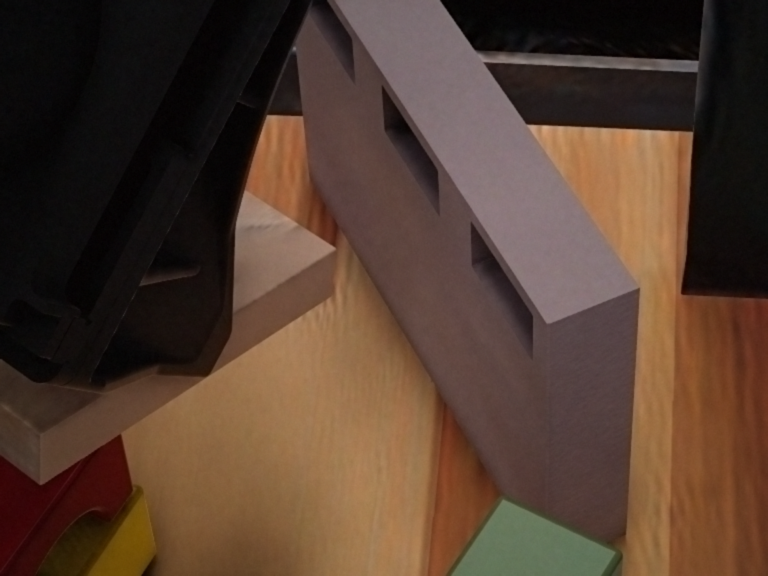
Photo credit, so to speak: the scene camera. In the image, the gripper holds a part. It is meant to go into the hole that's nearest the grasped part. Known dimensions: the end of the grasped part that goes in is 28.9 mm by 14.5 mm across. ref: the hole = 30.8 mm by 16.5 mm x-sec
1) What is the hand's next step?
Tilt the part's tail end 9° toward the top of the picture and 25° away from the viewer, pivoting on its leading end. Turn it 4° clockwise, as seen from its tail end. Shift the part 10 mm toward the top of the picture and 8 mm away from the viewer. Then slide it straight in.
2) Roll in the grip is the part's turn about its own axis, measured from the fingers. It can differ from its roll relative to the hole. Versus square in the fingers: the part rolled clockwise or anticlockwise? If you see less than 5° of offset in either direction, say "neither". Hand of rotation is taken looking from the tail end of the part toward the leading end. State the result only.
neither
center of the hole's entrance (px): (410, 150)
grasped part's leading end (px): (288, 242)
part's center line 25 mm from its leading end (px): (211, 289)
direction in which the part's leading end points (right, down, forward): [0.66, -0.43, 0.61]
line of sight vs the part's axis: 54°
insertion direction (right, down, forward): [0.91, -0.35, 0.23]
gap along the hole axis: 37 mm
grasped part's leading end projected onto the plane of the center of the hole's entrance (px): (433, 187)
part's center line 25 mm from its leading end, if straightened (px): (187, 280)
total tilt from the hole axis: 27°
